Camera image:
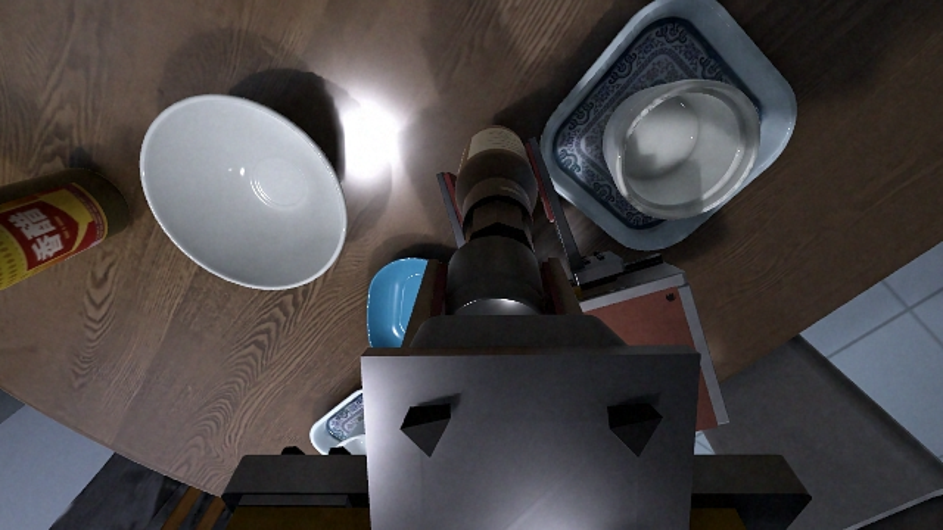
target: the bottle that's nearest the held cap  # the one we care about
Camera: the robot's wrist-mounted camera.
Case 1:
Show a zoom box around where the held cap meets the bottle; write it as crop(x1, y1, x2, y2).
crop(400, 170, 570, 340)
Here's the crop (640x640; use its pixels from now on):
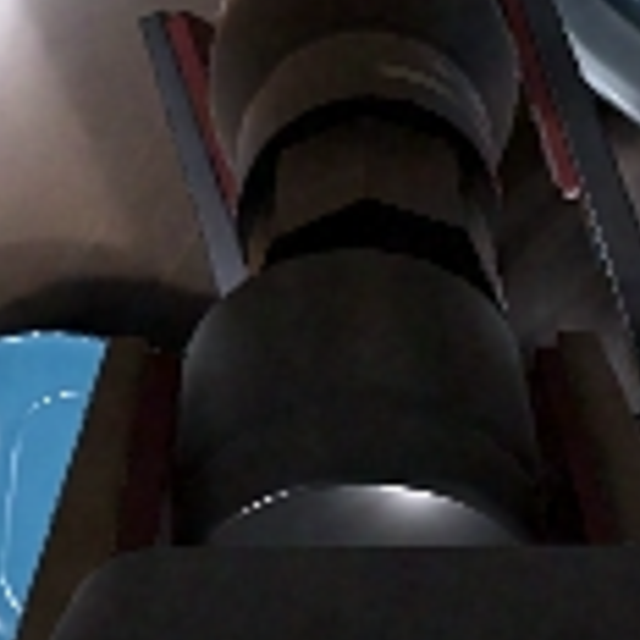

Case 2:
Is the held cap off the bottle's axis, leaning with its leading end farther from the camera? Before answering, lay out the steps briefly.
If it were straight, the held cap would be seen about 30° from end-on
It's seen about 40° from end-on
Its tail end leans 40 - 30 = 10° farther from the camera, so its leading end points closer to the camera
Final answer: no

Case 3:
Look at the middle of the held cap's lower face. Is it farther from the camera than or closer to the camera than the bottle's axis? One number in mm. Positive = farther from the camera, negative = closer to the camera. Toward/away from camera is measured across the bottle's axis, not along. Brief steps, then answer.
Leading end at (351, 389), bottle at (372, 320)
Gap along the axis ≈ 10.0 mm
Pushed straight on, it lands at (350, 338)
Its miss has a component of 17.7 px farther from the camera
Scale that way ≈ 9.12 px/mm
Offset = 17.7 / 9.12 = 1.9 mm
Final answer: 1.9

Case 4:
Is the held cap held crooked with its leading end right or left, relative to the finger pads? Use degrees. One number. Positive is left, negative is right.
0

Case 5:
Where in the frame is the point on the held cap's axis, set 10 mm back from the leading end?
(354, 463)

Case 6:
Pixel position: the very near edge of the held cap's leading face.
(345, 249)

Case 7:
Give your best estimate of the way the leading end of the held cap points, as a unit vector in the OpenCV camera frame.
[0.01, -0.63, 0.78]

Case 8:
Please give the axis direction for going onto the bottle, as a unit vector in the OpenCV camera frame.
[0.04, -0.47, 0.88]

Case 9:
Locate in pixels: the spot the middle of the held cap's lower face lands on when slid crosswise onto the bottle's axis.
(374, 369)
